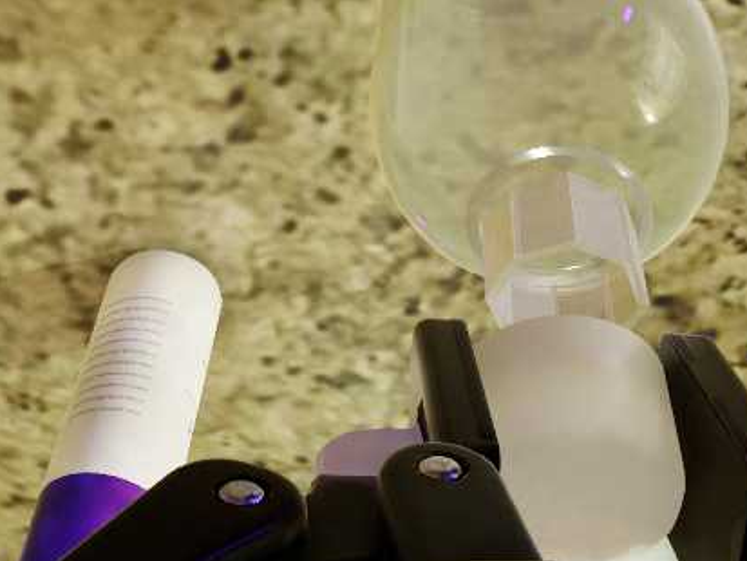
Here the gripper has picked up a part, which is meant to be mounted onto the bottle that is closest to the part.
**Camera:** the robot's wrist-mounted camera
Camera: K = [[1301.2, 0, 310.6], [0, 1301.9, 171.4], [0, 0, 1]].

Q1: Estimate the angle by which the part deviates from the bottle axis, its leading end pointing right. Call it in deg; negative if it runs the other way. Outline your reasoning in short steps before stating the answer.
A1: Leading end at (556, 390)
10 mm back along its center line: (564, 450)
If it were straight, that would be at (562, 449)
The difference has a component of 1.9 px right
At about 8.14 px/mm, that's 1.9 / 8.14 = 0.2 mm
Its back end leans asin(0.2 / 10) = 1° that way, so its leading end points left
Answer: -1
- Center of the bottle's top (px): (567, 302)
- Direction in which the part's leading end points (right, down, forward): [0.05, -0.61, 0.79]
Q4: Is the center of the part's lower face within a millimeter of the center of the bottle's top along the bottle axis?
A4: No
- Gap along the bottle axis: 16.7 mm
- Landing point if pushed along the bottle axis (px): (547, 303)
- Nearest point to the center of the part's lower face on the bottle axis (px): (577, 389)
